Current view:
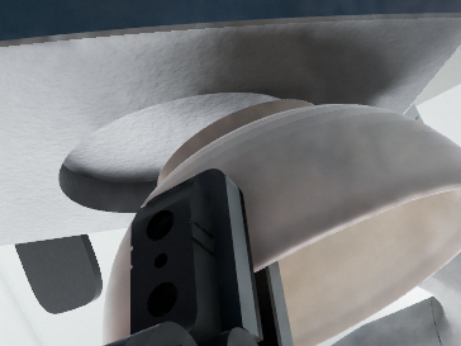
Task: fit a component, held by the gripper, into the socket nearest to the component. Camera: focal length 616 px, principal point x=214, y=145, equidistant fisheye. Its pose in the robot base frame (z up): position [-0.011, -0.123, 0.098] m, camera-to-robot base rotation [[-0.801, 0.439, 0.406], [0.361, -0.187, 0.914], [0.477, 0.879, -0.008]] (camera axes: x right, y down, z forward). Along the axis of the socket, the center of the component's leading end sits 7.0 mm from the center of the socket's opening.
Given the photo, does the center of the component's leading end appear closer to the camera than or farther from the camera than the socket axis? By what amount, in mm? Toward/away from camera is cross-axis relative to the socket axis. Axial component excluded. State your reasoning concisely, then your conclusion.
Leading end at x=242, y=158, socket at x=182, y=161
Gap along the axis ≈ 7.0 mm
Pushed straight in, it lands at x=236, y=139
Its miss has a component of 7.2 px closer to the camera
Scale that way ≈ 1.34 px/mm
Offset = 7.2 / 1.34 = 5.4 mm
So: closer, 5.4 mm
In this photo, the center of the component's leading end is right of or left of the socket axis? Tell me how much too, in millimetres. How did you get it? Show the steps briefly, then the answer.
Leading end at x=242, y=158, socket at x=182, y=161
Gap along the axis ≈ 7.0 mm
Pushed straight in, it lands at x=236, y=139
Its miss has a component of 57.9 px right
Scale that way ≈ 3.14 px/mm
Offset = 57.9 / 3.14 = 18.4 mm
So: right, 18.4 mm
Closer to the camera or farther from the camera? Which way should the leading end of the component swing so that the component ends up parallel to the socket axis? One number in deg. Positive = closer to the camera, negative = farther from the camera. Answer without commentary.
5
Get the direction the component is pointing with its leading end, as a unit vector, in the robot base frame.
[0.17, 0.46, -0.87]
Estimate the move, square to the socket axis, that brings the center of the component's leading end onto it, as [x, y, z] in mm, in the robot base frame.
[18.8, -3.3, -2.0]
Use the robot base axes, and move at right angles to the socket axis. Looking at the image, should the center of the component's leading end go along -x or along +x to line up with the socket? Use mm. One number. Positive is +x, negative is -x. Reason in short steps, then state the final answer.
Move right ≈ -18.4 mm, along [-0.88, 0.41, 0.23]
Move farther from the camera ≈ 5.4 mm, along [0.47, 0.78, 0.41]
x: -18.4 × -0.88 + 5.4 × 0.47 = 18.7 mm
So: 18.7
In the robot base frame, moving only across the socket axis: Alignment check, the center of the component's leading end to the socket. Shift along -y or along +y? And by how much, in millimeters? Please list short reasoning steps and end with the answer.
Move right ≈ -18.4 mm, along [-0.88, 0.41, 0.23]
Move farther from the camera ≈ 5.4 mm, along [0.47, 0.78, 0.41]
y: -18.4 × 0.41 + 5.4 × 0.78 = -3.3 mm
So: -y, 3.3 mm
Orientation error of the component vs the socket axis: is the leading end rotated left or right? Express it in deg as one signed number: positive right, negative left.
-9
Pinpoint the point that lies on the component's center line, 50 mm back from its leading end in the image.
x=314, y=300
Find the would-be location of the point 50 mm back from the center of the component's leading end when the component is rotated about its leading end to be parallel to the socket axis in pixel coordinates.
x=287, y=313
